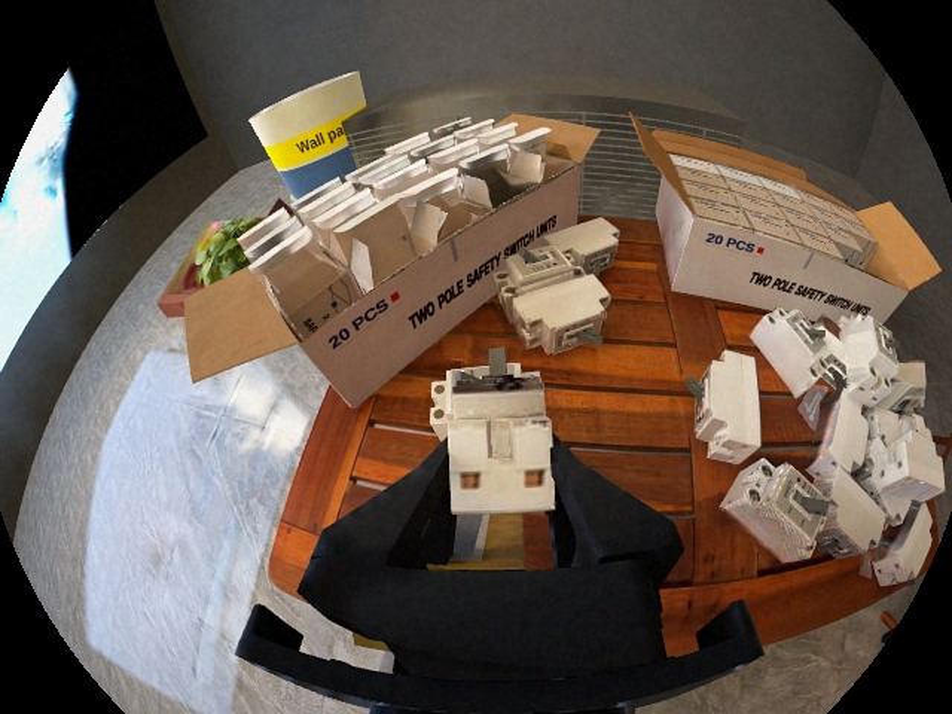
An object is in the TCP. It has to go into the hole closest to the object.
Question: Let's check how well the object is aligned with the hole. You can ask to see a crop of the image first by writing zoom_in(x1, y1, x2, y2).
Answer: zoom_in(260, 224, 750, 714)
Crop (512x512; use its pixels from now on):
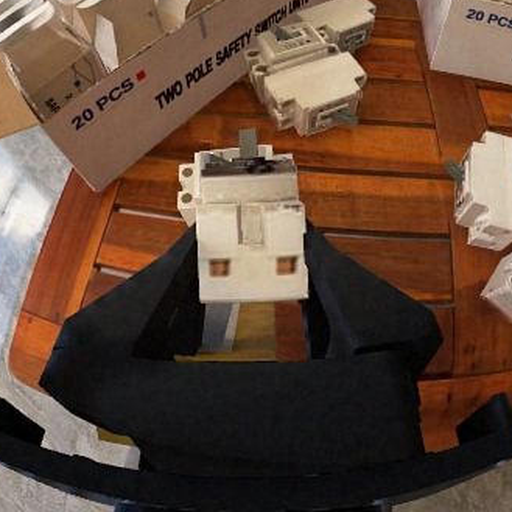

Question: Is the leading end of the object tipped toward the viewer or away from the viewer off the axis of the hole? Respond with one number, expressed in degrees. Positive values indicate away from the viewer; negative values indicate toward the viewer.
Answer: 5

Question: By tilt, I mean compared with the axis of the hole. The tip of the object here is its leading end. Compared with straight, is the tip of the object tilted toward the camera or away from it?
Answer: The tip is tilted 5° away from the camera.

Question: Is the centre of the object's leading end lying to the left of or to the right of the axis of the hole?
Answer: Right

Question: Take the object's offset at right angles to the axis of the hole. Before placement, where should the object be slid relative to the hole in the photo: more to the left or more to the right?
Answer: It should be slid more to the left.

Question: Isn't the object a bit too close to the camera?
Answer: Yes
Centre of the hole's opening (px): (194, 313)
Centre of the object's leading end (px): (255, 272)
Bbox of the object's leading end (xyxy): [201, 252, 305, 303]
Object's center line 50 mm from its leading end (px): (249, 158)
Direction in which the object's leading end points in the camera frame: [0.06, 0.99, -0.11]
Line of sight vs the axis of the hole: 74°
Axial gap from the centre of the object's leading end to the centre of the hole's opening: 0.021 m
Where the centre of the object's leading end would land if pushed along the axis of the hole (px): (257, 317)
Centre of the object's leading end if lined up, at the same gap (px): (192, 270)
